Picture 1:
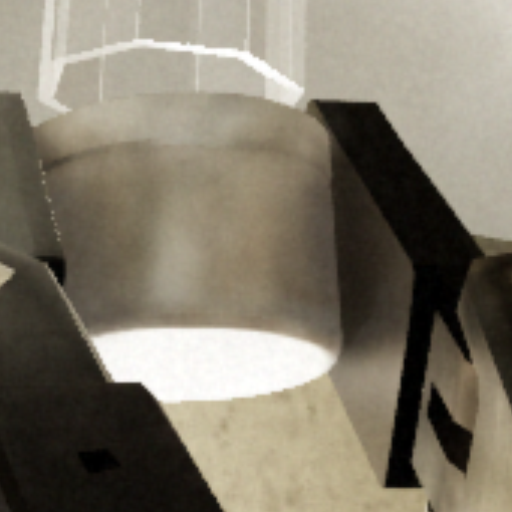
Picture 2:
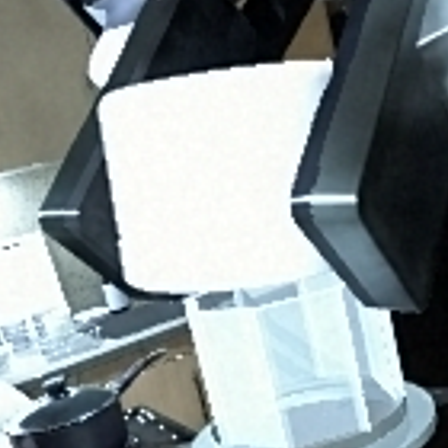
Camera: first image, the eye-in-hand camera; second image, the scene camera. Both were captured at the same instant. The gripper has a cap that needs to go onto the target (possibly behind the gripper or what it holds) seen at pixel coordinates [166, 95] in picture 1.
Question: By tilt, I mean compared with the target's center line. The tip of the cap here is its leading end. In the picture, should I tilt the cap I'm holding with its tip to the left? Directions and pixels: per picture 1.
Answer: No
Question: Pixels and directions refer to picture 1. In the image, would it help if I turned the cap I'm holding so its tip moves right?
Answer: Yes
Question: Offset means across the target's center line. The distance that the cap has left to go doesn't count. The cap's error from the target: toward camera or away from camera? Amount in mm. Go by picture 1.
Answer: Away from camera, 5 mm.
